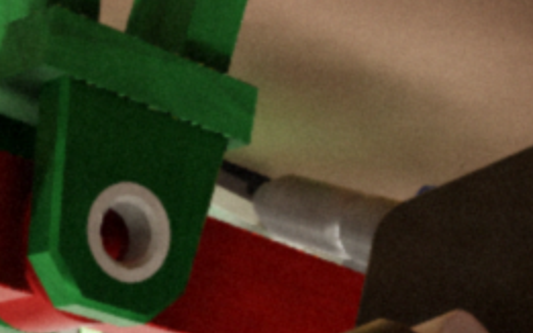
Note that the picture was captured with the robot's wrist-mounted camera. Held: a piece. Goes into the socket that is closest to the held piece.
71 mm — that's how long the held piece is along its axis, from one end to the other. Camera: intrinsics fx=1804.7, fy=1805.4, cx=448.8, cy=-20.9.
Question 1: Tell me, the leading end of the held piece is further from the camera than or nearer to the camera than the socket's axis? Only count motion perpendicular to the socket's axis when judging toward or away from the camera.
Nearer
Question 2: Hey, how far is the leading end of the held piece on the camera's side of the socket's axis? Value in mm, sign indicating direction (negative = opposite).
+2.3
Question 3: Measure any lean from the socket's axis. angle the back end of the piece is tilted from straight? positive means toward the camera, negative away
+12°
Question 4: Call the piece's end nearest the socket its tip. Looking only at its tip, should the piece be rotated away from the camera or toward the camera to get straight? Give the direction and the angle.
Toward the camera, 12°
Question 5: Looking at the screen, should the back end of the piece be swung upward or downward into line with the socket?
upward
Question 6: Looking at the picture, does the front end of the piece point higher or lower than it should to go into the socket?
higher
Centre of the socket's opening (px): (128, 232)
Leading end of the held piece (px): (270, 201)
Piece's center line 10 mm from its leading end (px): (318, 215)
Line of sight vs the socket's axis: 36°
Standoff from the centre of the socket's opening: 29.3 mm
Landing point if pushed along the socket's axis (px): (113, 236)
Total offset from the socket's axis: 2.3 mm
